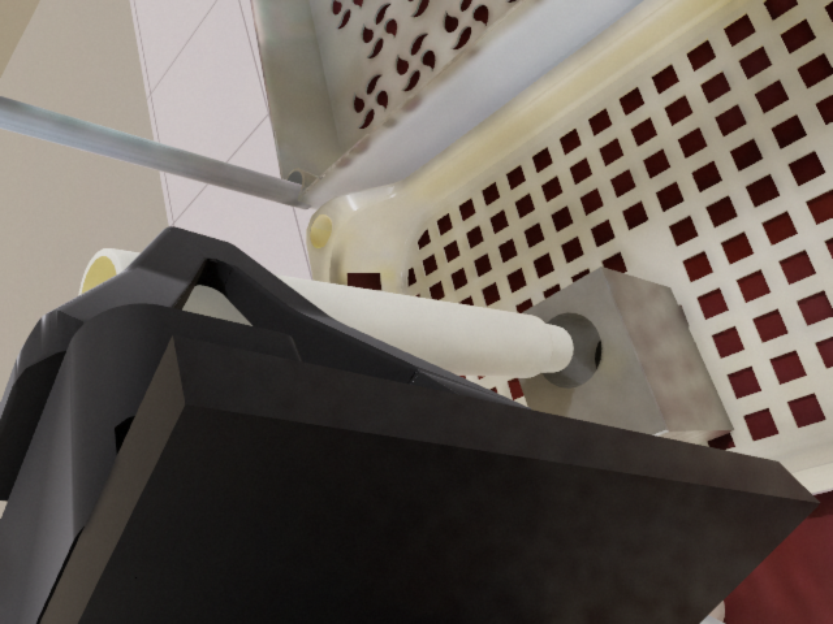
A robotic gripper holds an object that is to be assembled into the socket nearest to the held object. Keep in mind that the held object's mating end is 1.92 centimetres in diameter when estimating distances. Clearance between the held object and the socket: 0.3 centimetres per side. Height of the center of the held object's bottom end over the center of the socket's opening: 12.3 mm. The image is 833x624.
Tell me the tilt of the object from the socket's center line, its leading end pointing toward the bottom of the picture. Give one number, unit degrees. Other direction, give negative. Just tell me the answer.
-1

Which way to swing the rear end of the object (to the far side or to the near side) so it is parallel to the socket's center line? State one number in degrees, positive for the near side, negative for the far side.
1

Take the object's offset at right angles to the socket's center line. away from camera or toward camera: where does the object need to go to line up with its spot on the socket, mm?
away from camera, 2.5 mm

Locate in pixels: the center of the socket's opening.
(567, 350)

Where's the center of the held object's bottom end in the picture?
(553, 349)

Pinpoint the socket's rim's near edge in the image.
(601, 354)

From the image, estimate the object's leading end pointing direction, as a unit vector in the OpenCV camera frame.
[0.70, 0.09, 0.71]

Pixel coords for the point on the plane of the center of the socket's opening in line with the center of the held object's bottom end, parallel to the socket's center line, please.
(573, 351)

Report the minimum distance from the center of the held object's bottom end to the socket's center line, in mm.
2.5 mm
